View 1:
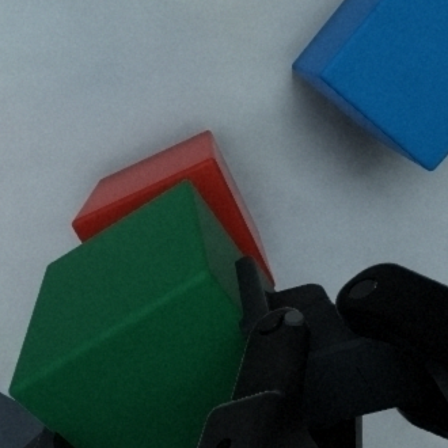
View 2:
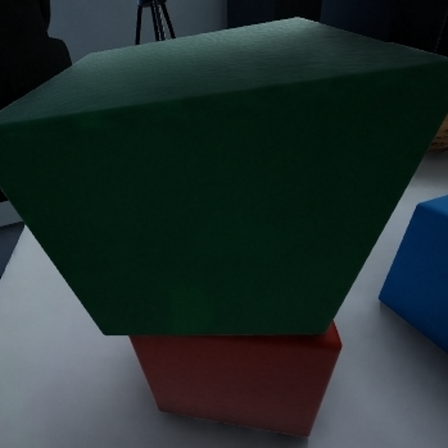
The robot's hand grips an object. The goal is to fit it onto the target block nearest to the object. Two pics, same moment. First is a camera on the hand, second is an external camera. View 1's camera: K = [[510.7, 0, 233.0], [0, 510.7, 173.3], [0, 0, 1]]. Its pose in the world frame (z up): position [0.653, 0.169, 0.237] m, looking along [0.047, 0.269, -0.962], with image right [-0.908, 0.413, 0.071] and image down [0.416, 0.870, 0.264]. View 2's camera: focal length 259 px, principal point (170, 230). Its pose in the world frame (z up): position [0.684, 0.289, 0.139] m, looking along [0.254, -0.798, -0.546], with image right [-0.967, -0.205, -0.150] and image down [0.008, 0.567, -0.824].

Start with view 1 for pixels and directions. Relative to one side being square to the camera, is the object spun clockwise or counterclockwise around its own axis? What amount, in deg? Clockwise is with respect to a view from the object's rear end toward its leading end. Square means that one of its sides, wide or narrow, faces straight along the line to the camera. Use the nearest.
Counterclockwise, 31 degrees
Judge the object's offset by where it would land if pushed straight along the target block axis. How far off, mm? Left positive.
3.8 mm
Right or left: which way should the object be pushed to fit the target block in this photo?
It should be pushed to the right.
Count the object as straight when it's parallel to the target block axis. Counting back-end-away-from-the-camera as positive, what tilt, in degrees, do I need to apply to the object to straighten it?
-6 degrees
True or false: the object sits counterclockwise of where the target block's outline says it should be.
True.
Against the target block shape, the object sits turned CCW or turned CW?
CCW
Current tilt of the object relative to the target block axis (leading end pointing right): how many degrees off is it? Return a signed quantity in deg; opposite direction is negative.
-6
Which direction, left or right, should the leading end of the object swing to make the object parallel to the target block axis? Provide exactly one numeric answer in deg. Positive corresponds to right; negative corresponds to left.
6
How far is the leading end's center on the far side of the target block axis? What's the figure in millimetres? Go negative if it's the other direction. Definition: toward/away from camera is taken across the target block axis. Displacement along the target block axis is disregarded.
5.0
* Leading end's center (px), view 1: (162, 277)
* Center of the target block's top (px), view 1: (176, 257)
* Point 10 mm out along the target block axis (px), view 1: (175, 271)
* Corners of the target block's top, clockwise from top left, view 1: (68, 223), (214, 156), (277, 289), (142, 349)
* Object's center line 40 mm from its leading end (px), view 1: (168, 371)
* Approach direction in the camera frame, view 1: [-0.07, -0.26, 0.96]
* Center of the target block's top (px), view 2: (225, 263)
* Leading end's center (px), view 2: (204, 255)
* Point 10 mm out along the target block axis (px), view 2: (224, 236)
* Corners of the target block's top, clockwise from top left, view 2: (165, 220), (299, 218), (346, 347), (121, 326)
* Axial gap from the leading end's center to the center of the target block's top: 4.6 mm
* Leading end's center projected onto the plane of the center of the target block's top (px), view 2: (205, 267)
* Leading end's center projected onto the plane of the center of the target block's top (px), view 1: (163, 270)
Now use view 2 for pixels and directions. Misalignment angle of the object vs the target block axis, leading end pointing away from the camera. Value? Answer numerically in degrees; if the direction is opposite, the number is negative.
9
